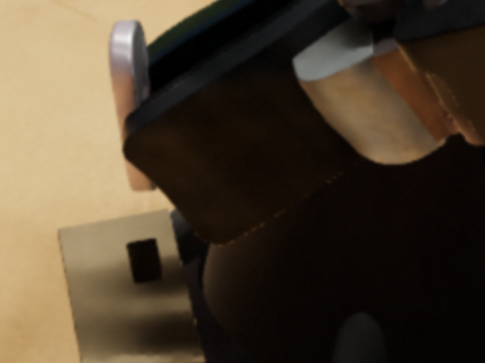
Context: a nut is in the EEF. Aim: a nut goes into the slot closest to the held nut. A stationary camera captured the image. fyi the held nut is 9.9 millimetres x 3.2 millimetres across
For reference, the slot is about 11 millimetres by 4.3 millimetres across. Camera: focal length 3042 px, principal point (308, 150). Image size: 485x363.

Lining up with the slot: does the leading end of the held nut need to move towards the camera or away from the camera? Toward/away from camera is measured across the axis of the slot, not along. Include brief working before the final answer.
Leading end at (148, 183), slot at (145, 260)
Gap along the axis ≈ 16.4 mm
Pushed straight in, it lands at (165, 285)
Its miss has a component of 27.6 px towards the camera
Scale that way ≈ 3.93 px/mm
Offset = 27.6 / 3.93 = 7.0 mm
So: Away
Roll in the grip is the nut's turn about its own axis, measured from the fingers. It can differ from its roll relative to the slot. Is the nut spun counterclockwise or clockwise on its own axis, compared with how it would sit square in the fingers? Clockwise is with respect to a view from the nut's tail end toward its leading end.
Clockwise
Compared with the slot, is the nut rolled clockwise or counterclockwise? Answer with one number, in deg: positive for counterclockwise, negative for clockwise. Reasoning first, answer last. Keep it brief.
Across its leading end, its midline runs from (136, 184) to (160, 183)
Matched to the slot, that would run from (136, 185) to (160, 181)
So it's rolled about 16° clockwise
So: -16
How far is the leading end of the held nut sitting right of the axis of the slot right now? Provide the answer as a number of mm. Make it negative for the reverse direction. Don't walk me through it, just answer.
2.2
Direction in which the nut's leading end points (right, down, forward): [0.11, 0.85, 0.51]
